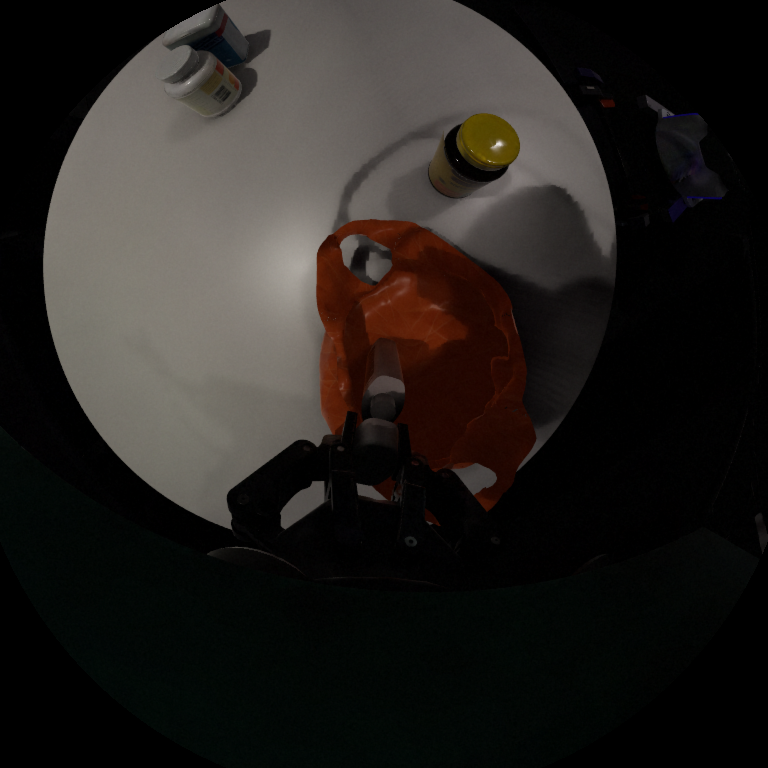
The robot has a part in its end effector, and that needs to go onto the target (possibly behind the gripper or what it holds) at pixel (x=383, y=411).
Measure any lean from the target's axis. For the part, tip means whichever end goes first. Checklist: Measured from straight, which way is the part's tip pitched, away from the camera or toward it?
The tip is pitched 12° toward the camera.
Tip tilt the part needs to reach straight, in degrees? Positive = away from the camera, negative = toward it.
+12°
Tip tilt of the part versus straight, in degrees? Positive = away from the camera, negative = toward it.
-12°
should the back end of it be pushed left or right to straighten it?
right
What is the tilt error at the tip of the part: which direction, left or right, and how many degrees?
Right, 3°
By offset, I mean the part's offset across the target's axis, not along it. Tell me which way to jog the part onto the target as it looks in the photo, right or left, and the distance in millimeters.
Right, 6.5 millimeters
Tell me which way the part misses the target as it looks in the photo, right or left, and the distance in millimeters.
Left, 6.5 millimeters
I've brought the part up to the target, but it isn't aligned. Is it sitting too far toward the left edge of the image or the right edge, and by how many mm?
The left edge, 6.5 mm
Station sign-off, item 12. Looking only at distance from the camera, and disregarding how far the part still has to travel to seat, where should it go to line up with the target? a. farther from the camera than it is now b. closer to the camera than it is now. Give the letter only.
b
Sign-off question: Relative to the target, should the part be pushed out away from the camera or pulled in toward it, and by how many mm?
In toward the camera, 10.8 mm
